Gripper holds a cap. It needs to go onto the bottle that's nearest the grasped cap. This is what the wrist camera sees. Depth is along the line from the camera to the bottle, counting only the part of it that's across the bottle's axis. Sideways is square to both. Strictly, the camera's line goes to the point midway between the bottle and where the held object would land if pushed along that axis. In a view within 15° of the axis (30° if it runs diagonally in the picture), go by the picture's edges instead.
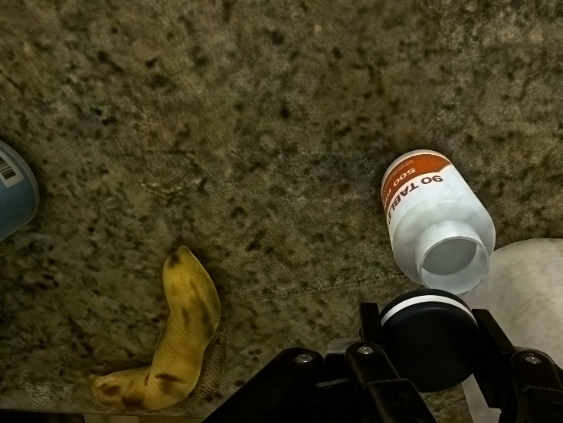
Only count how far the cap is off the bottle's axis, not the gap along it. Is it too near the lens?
No
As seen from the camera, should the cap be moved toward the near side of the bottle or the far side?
near
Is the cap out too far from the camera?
Yes
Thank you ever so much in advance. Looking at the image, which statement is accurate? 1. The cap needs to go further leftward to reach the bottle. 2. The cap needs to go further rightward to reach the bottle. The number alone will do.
2
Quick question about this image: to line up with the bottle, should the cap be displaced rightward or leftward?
It should be displaced rightward.
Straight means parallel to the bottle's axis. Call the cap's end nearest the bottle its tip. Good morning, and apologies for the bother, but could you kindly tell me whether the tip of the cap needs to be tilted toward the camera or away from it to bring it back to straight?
Toward
